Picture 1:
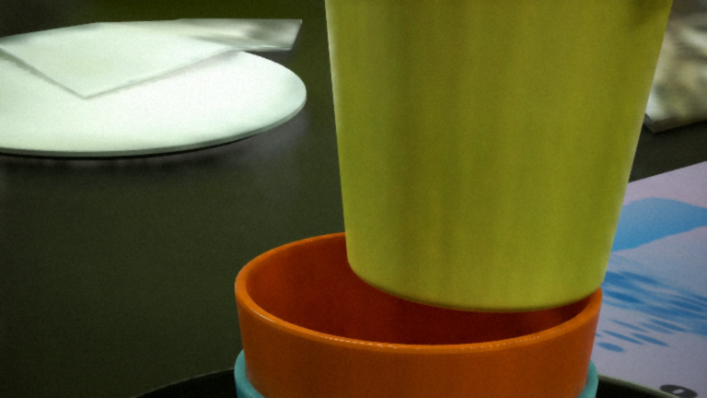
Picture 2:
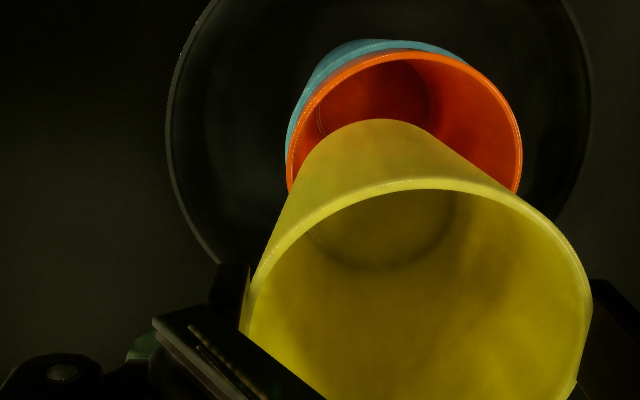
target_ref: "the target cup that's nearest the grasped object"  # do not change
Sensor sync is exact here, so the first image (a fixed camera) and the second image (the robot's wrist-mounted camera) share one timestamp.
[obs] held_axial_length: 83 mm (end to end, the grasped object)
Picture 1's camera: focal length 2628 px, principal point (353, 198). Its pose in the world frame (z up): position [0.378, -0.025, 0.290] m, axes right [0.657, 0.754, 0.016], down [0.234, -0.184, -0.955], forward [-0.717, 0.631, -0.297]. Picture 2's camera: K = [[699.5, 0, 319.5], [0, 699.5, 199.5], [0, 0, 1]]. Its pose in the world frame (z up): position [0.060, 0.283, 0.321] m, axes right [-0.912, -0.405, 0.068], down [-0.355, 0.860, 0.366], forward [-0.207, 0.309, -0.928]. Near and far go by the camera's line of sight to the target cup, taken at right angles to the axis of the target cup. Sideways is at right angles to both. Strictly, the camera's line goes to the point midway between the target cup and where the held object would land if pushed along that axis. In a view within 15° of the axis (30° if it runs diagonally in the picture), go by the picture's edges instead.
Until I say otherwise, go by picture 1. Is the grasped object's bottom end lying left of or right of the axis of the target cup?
right

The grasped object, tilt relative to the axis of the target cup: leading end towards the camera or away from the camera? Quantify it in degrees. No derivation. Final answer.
0°

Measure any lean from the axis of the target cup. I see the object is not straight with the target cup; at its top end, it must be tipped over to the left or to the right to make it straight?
It must be tipped to the left.

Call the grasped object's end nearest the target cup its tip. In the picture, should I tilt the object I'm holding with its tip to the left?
No

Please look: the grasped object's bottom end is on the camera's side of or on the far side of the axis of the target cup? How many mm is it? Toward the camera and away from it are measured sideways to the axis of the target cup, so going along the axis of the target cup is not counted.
far side, 4.2 mm
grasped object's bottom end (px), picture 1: (475, 272)
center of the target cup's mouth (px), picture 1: (418, 283)
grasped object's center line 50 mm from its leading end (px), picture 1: (492, 44)
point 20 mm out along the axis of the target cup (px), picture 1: (421, 193)
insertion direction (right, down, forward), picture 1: [-0.02, 0.95, 0.30]
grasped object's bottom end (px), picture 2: (376, 197)
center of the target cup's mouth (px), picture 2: (405, 171)
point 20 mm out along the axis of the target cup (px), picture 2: (417, 193)
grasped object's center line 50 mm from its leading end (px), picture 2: (396, 271)
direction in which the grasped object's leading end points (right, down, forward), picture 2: [-0.03, -0.39, 0.92]
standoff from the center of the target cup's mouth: 1.5 mm
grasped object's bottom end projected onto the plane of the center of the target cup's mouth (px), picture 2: (376, 196)
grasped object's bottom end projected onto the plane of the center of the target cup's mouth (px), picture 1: (475, 278)
